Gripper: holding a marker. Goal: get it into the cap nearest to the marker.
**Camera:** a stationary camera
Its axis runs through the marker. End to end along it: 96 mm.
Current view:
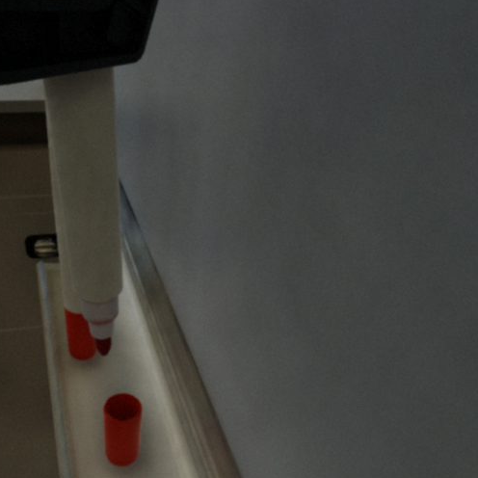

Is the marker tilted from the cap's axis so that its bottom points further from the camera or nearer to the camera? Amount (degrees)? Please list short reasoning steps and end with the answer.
If it were straight, the marker would be seen about 46° from end-on
It's seen about 46° from end-on
Its back end leans 46 - 46 = 0°
Final answer: 0°
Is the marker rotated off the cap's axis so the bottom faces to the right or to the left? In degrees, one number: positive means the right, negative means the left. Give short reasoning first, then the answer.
Bottom at (104, 354)
50 mm back along its center line: (85, 152)
If it were straight, that would be at (91, 152)
The difference has a component of 6.0 px to the left
At about 5.73 px/mm, that's 6.0 / 5.73 = 1.0 mm
Its back end leans asin(1.0 / 50) = 1° that way, so its bottom points to the right
Final answer: 1
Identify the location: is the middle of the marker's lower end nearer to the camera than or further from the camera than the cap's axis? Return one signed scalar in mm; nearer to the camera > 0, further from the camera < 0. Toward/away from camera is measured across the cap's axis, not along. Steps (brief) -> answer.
Bottom at (104, 354), cap at (122, 407)
Gap along the axis ≈ 22.6 mm
Pushed straight in, it lands at (108, 413)
Its miss has a component of 5.2 px nearer to the camera
Scale that way ≈ 2.82 px/mm
Offset = 5.2 / 2.82 = 1.8 mm
Final answer: 1.8
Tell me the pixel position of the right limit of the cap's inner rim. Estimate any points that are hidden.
(138, 406)
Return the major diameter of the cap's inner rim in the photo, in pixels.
33 px
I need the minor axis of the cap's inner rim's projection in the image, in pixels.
25 px
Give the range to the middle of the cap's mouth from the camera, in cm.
14.1 cm
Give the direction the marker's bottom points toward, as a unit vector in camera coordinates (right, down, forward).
[-0.04, 0.74, 0.67]
